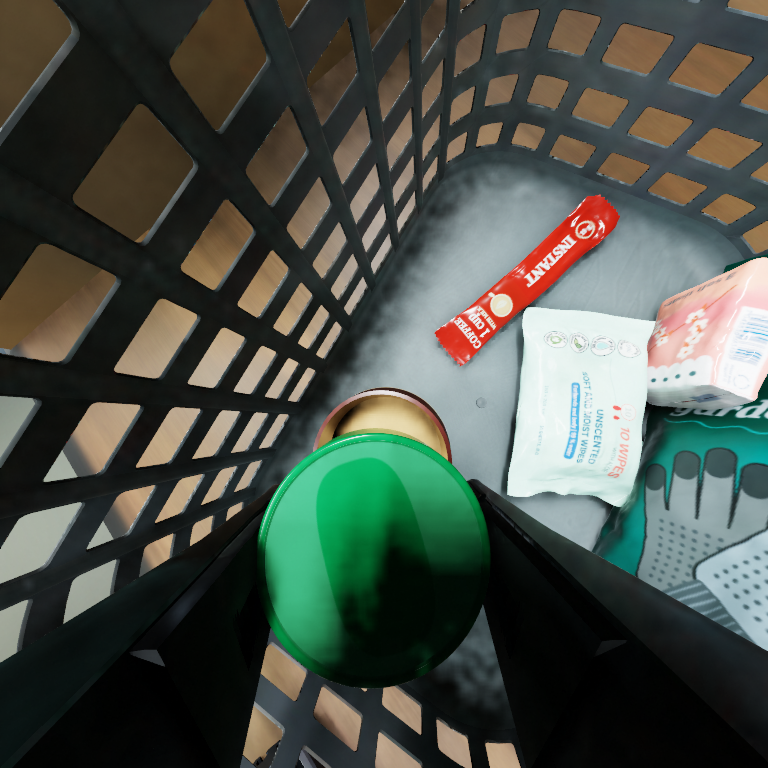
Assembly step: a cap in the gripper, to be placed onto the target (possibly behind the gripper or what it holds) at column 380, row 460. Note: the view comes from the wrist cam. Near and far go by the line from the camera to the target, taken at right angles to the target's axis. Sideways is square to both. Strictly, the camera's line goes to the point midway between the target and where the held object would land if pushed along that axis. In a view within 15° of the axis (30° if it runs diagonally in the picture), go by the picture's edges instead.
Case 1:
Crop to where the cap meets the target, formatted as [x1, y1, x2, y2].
[120, 290, 570, 740]
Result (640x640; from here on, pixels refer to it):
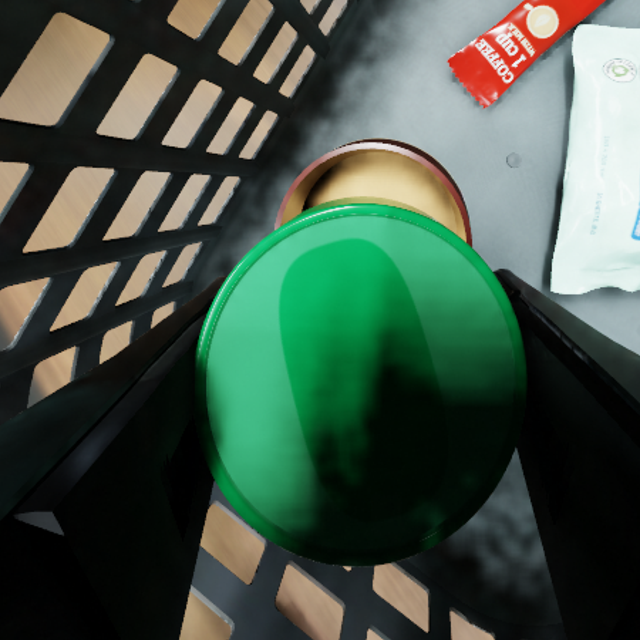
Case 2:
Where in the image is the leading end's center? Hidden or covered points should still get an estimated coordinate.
(362, 329)
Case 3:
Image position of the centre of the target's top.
(370, 242)
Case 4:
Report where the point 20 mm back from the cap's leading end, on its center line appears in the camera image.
(362, 373)
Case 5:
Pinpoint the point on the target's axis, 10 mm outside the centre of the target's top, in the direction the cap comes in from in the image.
(366, 249)
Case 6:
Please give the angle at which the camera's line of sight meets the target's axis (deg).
13°
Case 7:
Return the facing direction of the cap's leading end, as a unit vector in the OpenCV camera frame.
[-0.03, 0.13, 0.99]
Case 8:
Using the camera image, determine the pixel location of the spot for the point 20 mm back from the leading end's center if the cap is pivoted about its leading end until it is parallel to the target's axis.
(349, 375)
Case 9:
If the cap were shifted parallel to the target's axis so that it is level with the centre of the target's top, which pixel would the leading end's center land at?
(367, 311)
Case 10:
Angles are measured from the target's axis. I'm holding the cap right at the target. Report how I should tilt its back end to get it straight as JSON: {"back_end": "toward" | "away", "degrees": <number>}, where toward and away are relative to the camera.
{"back_end": "away", "degrees": 3}
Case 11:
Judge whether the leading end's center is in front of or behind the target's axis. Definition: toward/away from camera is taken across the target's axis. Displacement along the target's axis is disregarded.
Behind
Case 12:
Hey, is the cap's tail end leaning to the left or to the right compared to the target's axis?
Right
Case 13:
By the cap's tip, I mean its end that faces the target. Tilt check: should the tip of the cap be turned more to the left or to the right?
right
